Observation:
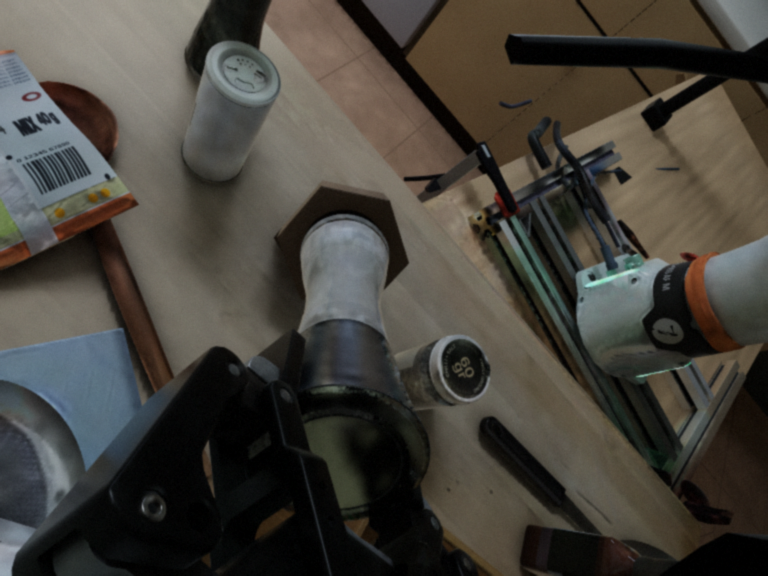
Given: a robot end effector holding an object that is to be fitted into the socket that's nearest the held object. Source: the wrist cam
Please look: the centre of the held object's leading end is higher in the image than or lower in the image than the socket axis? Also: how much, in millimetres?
higher, 2.7 mm
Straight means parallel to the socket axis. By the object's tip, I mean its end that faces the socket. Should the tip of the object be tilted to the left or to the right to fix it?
The tip should be tilted to the left.
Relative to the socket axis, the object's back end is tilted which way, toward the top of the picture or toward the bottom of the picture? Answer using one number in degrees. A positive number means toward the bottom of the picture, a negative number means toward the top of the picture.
8
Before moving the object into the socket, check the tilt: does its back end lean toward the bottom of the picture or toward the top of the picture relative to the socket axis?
down
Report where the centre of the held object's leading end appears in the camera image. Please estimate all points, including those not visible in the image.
(345,256)
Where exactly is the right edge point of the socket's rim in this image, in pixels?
(385,250)
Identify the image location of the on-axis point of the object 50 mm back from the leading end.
(344,287)
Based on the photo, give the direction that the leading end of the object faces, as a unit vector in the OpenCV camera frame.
[-0.06, -0.44, 0.90]
